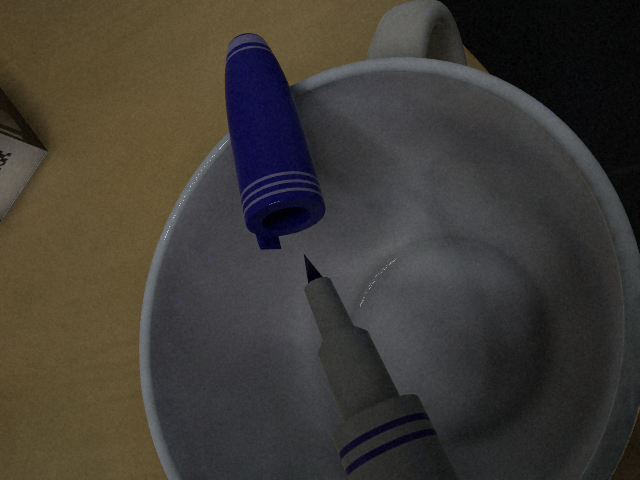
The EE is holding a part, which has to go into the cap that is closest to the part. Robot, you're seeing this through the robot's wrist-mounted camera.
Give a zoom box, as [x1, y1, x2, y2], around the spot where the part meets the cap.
[140, 130, 430, 420]
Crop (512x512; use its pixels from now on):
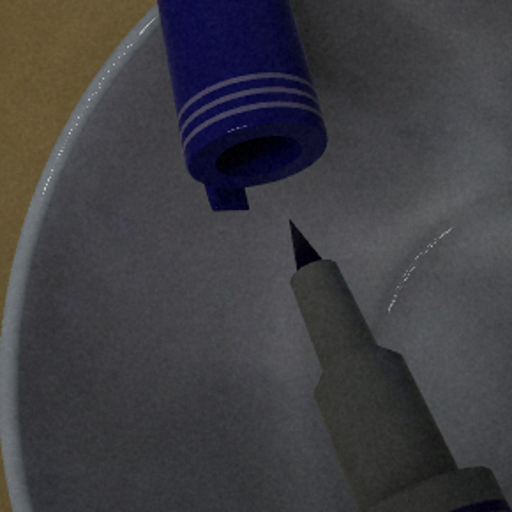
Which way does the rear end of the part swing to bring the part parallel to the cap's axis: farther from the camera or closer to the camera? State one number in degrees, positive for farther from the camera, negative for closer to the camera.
+11
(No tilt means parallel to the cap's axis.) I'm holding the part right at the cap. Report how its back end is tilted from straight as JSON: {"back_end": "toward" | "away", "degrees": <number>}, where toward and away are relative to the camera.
{"back_end": "toward", "degrees": 11}
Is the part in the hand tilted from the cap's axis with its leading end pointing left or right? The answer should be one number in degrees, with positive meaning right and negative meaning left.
-9
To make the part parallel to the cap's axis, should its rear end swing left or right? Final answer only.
left
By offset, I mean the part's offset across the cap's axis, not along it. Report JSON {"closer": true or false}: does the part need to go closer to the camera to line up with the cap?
{"closer": false}
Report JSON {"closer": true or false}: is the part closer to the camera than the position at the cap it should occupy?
{"closer": true}
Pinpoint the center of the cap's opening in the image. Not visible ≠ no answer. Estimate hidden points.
[258, 157]
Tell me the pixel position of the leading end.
[288, 218]
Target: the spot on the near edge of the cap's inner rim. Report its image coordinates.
[254, 138]
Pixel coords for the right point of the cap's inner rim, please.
[301, 147]
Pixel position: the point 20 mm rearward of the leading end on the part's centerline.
[355, 369]
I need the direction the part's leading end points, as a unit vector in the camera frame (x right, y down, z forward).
[-0.36, -0.76, 0.53]
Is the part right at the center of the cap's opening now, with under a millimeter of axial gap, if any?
no
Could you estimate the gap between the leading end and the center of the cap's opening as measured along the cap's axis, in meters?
0.011
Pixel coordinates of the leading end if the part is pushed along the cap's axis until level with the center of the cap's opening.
[268, 131]
